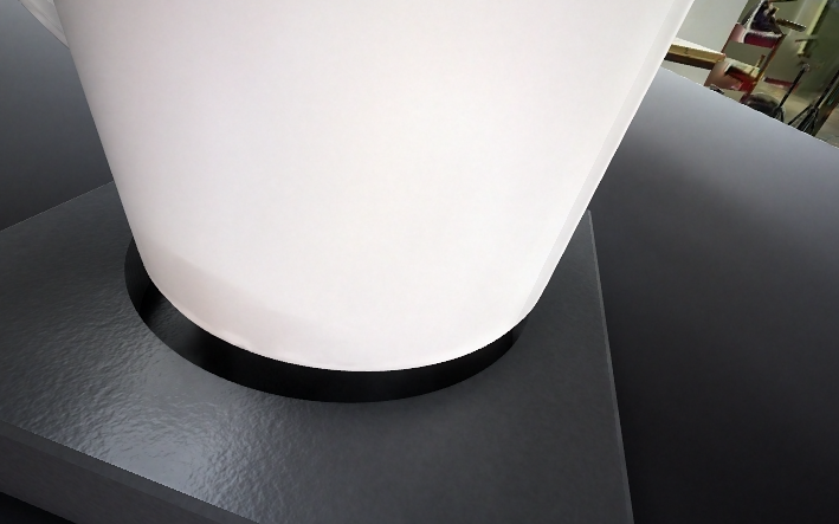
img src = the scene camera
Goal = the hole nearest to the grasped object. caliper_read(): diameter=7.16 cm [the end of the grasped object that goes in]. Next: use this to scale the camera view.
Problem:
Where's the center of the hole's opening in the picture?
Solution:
(349, 242)

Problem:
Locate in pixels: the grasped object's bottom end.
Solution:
(359, 230)

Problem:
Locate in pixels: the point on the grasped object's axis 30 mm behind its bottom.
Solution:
(375, 63)

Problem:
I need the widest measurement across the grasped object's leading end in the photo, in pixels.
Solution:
392 px

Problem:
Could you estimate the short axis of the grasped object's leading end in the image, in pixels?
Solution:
220 px

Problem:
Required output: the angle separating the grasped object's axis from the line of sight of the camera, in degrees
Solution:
57.5°

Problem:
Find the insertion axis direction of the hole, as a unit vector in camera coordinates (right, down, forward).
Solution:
[-0.19, 0.81, 0.56]

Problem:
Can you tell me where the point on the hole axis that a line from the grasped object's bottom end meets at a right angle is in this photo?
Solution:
(351, 221)

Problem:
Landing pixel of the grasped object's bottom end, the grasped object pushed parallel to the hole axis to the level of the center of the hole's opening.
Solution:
(356, 252)

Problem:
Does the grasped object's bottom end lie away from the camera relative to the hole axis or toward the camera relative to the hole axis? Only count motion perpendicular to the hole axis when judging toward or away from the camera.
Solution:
Toward

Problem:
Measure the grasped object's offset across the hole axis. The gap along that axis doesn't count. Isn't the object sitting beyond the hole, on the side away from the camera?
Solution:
No

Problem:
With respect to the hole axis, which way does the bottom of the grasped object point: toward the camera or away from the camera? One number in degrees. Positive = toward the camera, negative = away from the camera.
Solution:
-0.3

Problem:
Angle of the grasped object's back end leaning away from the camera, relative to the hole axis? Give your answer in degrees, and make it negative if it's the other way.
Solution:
-0.3

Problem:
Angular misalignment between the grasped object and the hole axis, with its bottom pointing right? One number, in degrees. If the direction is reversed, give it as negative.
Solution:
+1.4

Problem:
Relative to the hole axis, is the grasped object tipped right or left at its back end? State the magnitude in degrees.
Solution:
Left, 1.4°
